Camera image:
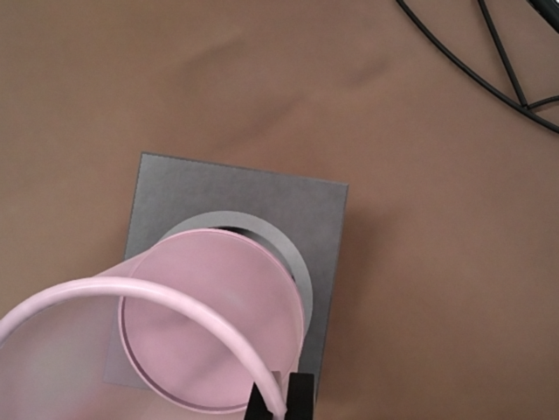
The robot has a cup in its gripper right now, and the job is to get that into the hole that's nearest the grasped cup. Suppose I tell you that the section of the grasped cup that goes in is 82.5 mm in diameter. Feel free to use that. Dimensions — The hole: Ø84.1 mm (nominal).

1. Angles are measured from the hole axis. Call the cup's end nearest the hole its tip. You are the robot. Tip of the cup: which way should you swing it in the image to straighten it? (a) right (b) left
b
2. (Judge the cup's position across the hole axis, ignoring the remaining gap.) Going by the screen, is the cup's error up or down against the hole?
The error is down on the screen.
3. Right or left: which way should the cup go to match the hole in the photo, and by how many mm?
Left, 1.3 mm
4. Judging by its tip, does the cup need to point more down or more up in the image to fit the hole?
down
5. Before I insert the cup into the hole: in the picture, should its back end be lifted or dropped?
Lifted
